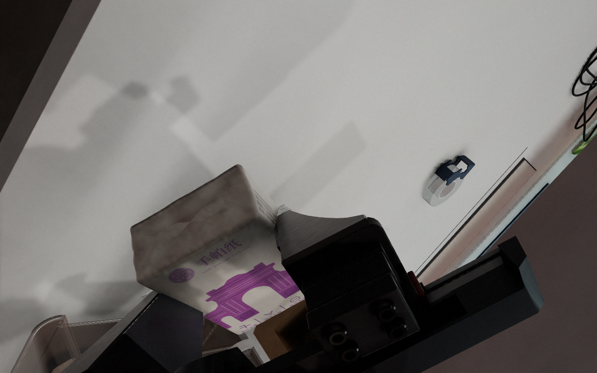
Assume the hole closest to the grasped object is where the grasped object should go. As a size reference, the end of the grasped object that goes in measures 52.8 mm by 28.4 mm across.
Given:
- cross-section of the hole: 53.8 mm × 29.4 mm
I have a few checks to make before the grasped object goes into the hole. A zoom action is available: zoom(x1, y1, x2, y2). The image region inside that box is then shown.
zoom(200, 13, 560, 373)
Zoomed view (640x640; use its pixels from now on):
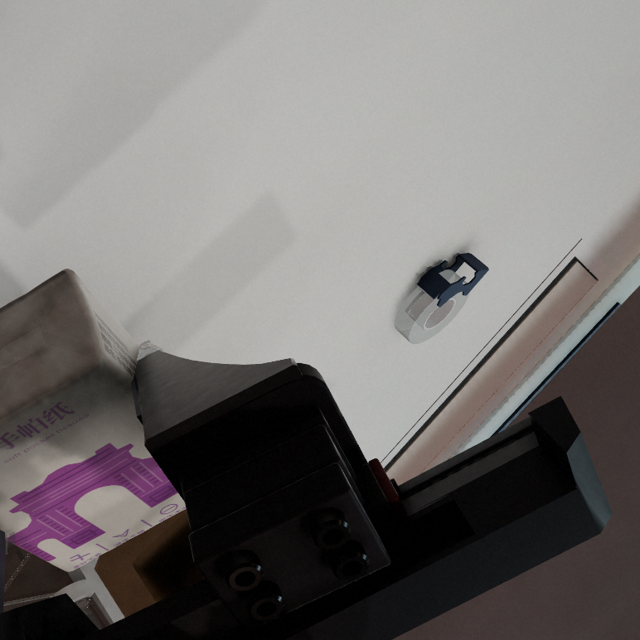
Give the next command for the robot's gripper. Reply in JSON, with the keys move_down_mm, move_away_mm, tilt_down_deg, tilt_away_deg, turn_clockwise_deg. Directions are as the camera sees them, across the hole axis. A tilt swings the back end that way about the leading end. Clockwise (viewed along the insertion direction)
{"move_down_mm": 5.3, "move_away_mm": 5.5, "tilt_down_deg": 6, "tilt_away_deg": -3, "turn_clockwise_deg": -14}
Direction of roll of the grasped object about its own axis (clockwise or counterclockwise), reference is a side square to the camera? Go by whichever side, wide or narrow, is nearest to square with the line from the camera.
clockwise
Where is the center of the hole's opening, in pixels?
[206, 545]
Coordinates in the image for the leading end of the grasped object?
[134, 490]
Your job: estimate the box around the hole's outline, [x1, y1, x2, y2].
[130, 465, 286, 628]
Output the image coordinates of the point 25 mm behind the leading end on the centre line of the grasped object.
[92, 458]
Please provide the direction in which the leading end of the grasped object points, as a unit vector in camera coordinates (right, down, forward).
[0.39, 0.50, 0.77]
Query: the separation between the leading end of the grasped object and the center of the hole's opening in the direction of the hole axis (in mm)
77.0
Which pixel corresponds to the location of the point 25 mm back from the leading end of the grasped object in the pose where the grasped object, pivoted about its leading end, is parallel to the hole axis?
[92, 469]
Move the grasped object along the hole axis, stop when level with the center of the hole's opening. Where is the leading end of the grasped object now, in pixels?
[225, 537]
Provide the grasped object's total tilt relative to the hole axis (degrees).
7
